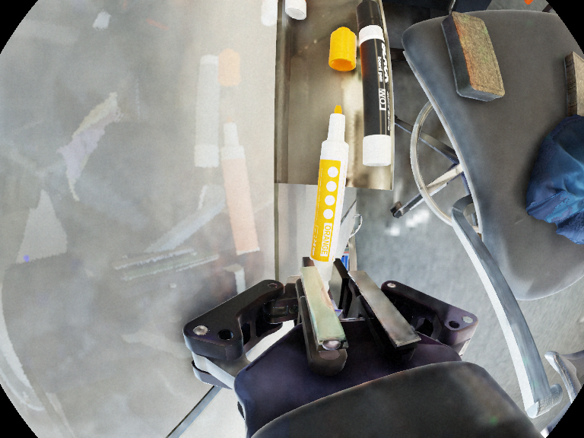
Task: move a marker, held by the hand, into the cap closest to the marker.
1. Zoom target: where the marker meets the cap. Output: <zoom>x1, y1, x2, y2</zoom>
<zoom>270, 50, 390, 170</zoom>
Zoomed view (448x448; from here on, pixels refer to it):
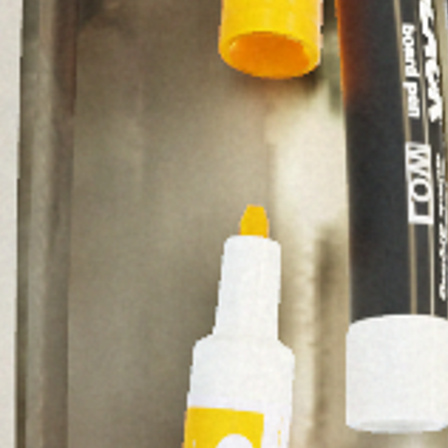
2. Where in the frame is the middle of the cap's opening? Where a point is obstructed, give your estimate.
(269, 55)
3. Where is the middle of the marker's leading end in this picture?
(255, 206)
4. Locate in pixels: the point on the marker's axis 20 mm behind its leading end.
(247, 319)
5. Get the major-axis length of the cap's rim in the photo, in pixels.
78
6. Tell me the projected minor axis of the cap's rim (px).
37
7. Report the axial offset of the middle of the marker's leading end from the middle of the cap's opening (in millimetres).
30.7
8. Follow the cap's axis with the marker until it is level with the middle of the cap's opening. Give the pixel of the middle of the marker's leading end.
(265, 54)
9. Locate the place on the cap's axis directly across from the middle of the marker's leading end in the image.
(260, 207)
